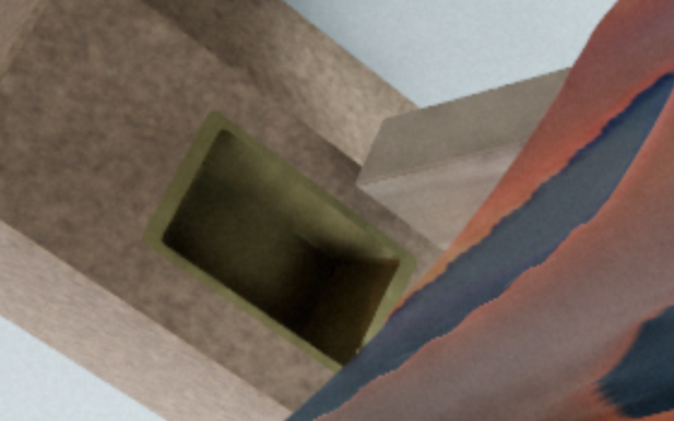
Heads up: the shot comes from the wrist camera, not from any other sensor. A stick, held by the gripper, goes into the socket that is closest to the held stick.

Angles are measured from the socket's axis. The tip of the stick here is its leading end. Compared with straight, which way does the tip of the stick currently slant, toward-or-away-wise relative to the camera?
Toward the camera
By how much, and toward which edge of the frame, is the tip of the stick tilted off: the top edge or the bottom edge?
4° toward the bottom edge
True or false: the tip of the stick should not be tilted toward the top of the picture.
False
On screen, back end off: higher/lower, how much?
Higher, 4°
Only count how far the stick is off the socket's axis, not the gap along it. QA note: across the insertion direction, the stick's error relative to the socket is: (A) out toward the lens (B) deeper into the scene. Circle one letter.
B
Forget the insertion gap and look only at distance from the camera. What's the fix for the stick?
Move it toward the camera.
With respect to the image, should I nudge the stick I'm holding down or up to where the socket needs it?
down
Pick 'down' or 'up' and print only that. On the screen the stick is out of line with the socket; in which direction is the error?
up
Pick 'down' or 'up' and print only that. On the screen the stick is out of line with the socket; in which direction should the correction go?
down
